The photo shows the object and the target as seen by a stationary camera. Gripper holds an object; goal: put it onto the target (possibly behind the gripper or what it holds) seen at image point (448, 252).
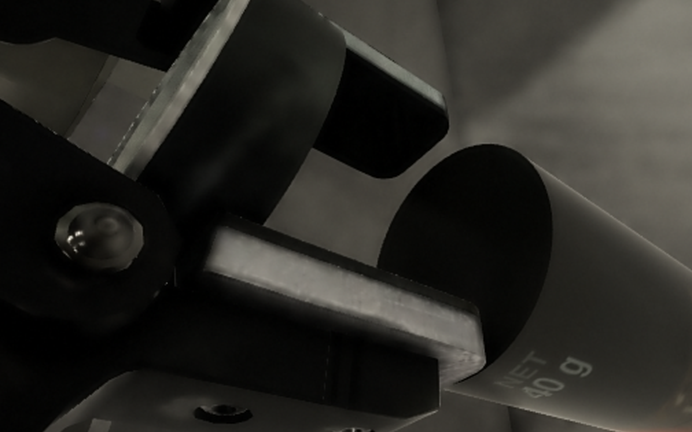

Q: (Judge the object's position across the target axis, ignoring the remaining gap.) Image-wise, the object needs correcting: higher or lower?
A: Lower
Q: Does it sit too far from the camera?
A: Yes.
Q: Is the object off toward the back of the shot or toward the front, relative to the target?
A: Toward the back
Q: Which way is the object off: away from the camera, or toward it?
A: away
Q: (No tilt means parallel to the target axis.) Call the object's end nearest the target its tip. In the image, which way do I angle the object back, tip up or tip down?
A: Tip up
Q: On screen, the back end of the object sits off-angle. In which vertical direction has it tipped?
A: Up
